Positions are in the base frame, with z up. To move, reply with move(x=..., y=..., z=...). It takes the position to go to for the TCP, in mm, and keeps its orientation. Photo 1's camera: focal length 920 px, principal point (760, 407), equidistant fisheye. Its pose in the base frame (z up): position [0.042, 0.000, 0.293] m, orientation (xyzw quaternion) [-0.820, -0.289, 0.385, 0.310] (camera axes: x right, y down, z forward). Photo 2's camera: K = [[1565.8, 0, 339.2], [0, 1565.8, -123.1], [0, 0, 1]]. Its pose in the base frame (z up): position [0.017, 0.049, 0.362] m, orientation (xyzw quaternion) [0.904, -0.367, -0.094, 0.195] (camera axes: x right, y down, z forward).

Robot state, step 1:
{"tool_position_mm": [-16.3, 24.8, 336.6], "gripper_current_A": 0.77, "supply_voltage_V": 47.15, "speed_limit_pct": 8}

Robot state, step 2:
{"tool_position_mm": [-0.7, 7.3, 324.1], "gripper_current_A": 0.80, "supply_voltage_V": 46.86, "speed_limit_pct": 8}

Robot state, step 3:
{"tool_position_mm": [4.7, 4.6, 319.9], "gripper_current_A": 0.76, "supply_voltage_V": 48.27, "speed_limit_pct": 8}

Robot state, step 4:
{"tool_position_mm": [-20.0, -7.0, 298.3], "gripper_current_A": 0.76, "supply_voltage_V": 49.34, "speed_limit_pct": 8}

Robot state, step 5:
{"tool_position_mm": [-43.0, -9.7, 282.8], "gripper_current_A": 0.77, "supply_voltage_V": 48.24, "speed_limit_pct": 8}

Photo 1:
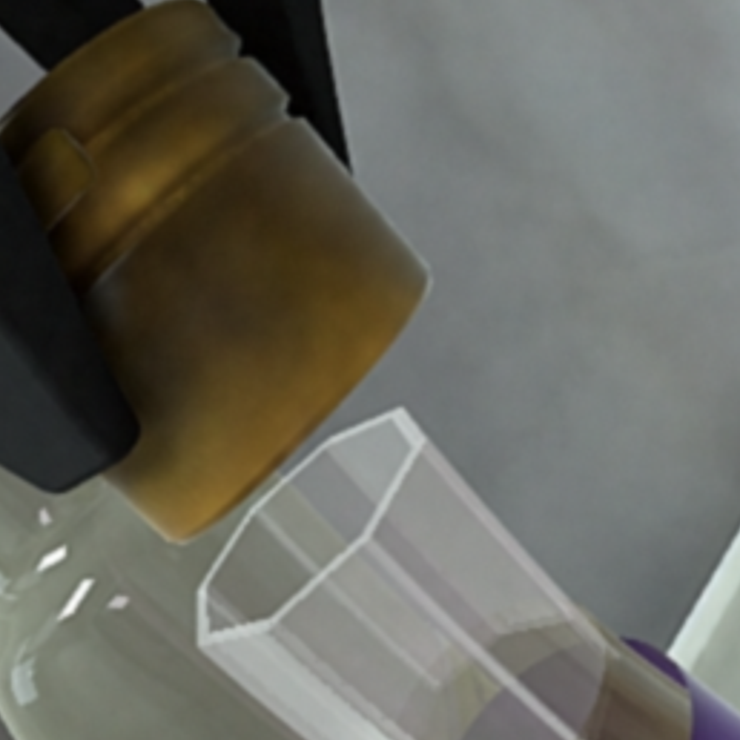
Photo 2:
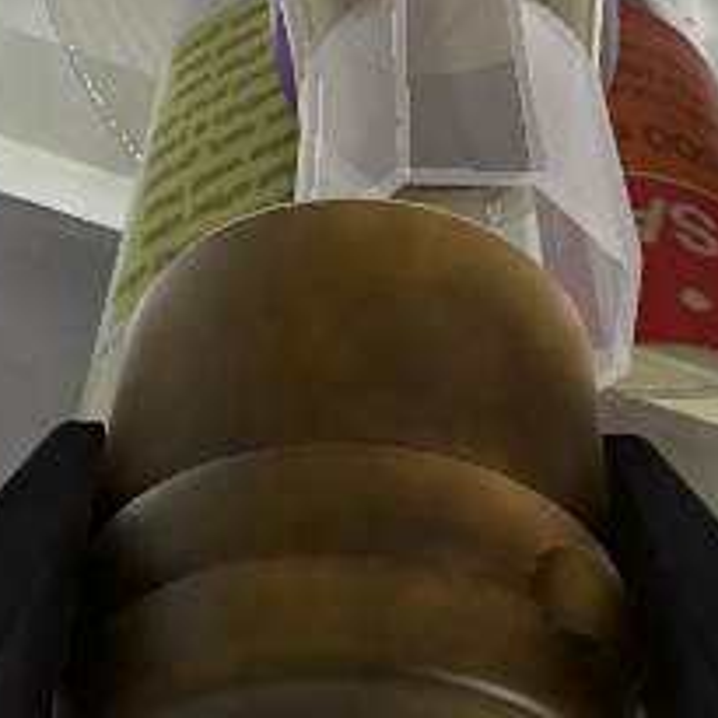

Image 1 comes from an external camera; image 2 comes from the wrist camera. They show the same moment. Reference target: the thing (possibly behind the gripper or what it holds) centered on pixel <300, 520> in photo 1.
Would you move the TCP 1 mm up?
move(x=-43.0, y=-9.7, z=283.8)

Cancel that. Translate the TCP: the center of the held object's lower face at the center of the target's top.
move(x=-37.8, y=-15.8, z=276.1)

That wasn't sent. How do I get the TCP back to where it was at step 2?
move(x=-0.7, y=7.3, z=324.1)
